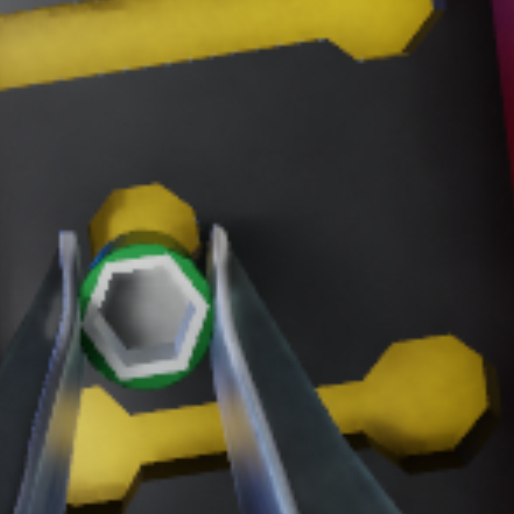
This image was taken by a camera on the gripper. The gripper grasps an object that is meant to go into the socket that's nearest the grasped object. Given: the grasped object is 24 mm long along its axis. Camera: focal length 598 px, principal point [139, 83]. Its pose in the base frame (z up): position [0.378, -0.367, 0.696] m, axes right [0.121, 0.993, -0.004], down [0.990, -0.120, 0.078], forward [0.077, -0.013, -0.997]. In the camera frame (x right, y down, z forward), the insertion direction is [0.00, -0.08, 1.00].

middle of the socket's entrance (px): [143, 240]
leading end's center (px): [144, 286]
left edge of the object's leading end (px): [88, 287]
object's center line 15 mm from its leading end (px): [144, 303]
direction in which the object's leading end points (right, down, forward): [0.00, 0.14, 0.99]
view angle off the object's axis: 10°
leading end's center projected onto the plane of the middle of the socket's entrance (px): [143, 256]
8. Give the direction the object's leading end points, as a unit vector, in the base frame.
[0.22, -0.03, -0.98]
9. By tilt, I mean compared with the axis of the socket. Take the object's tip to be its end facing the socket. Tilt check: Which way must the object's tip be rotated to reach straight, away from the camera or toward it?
The tip must be rotated 13° toward the camera.
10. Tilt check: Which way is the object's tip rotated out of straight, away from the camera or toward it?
The tip is rotated 13° away from the camera.
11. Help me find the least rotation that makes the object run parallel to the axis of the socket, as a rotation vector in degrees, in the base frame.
[2, 13, 0]
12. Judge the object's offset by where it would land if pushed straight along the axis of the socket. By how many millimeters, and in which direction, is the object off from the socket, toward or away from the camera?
3.7 mm away from the camera
